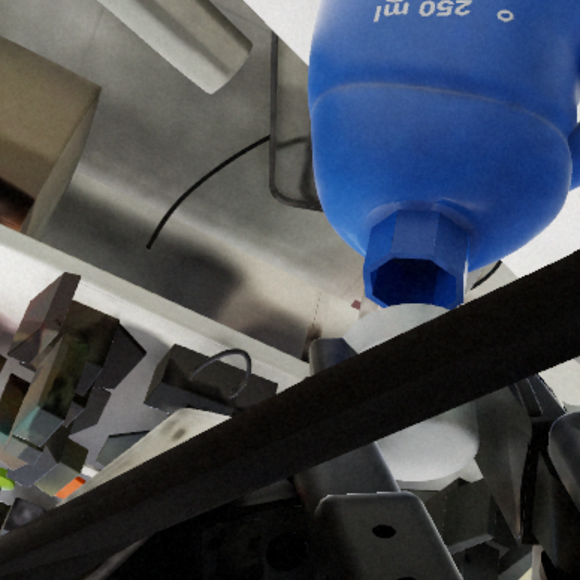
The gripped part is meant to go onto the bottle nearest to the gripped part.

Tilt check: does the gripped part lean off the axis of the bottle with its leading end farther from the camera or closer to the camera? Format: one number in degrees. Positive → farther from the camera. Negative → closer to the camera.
4
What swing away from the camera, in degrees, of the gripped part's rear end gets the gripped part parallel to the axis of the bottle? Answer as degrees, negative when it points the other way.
4
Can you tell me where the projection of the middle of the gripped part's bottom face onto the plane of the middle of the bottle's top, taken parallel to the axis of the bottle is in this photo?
[413, 300]
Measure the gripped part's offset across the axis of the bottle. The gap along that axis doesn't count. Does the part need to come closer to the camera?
Yes.
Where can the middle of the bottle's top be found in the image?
[413, 286]
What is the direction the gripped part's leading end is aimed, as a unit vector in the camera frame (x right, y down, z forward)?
[0.00, -0.76, 0.65]
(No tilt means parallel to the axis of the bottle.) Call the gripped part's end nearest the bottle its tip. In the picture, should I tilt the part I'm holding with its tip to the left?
No
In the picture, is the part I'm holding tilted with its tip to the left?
Yes
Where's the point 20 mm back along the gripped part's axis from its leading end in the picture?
[421, 436]
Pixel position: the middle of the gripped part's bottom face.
[406, 346]
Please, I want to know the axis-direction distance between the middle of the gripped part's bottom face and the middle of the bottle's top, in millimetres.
11.2 mm
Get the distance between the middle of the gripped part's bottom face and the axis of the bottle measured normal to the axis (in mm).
4.1 mm
